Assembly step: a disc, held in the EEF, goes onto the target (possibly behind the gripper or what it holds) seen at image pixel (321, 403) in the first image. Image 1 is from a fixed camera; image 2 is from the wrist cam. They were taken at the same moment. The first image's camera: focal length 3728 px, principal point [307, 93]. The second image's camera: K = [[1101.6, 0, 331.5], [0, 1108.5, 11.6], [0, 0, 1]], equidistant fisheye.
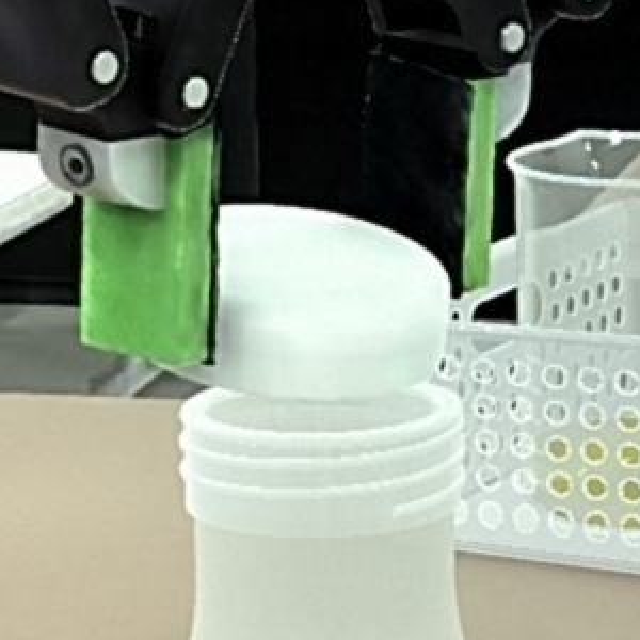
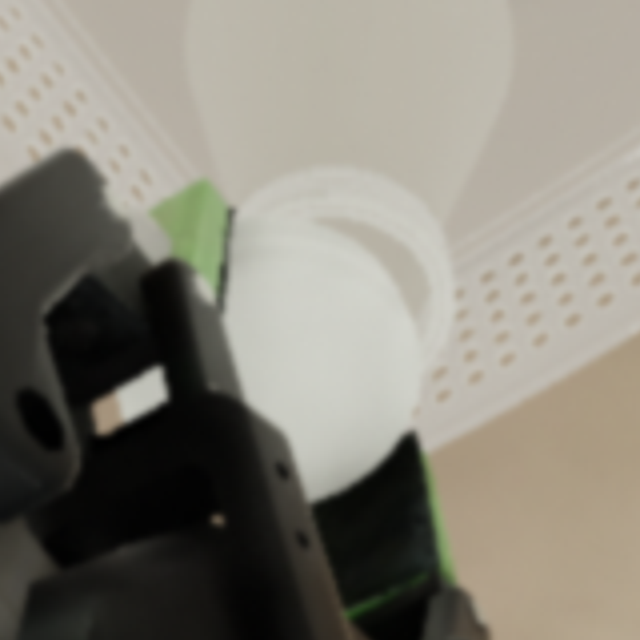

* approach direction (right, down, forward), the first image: [0.02, 0.99, 0.15]
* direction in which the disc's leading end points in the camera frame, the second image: [-0.14, -0.17, 0.98]
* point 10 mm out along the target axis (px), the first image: [320, 342]
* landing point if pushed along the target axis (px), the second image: [268, 327]
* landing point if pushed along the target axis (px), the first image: [282, 389]
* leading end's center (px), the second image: [264, 351]
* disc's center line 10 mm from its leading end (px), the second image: [269, 377]
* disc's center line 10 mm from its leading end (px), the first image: [287, 282]
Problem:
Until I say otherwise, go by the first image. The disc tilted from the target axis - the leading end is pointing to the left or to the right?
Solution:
left
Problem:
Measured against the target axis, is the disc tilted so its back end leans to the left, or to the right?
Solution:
right
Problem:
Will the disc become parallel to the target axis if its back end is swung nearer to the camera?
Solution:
no
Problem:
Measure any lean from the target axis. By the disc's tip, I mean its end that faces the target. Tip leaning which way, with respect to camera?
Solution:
Away from the camera.
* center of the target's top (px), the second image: [331, 308]
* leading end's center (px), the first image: [281, 339]
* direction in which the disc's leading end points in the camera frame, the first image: [-0.11, 0.95, 0.30]
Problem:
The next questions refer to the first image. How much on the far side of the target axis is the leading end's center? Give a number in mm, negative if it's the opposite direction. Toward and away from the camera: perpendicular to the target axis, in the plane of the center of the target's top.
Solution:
+11
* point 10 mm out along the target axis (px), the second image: [329, 338]
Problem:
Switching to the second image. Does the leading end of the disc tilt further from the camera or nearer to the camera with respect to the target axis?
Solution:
further
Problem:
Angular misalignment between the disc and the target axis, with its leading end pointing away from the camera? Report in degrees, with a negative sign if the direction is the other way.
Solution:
+7
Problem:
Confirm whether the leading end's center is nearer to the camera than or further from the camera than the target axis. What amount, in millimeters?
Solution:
6 mm further
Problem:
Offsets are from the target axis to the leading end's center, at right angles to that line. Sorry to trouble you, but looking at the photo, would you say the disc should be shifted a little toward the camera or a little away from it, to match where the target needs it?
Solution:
toward
